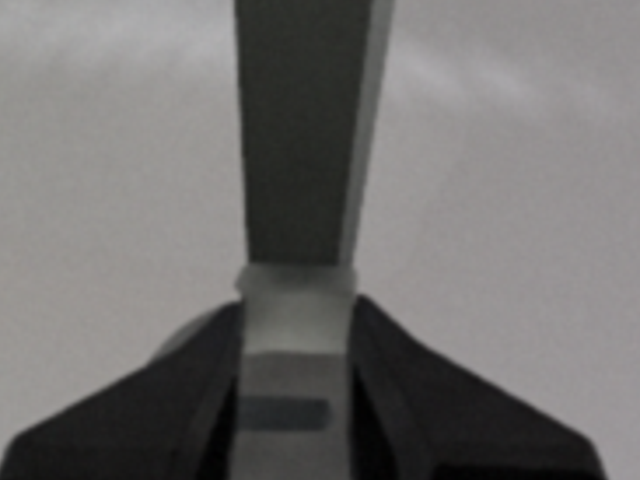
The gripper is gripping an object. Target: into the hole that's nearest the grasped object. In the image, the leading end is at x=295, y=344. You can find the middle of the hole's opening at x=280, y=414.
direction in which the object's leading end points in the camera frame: [-0.02, 0.45, 0.89]
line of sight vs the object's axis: 25 degrees
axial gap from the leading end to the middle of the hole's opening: 29.6 mm
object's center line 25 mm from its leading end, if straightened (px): x=300, y=268
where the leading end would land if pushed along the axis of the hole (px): x=291, y=414
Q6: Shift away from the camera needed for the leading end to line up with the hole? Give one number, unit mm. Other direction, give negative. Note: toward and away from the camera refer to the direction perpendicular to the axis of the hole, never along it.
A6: -0.1
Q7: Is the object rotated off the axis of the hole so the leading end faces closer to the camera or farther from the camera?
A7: farther
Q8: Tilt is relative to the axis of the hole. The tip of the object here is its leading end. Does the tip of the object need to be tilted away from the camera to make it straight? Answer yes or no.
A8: no
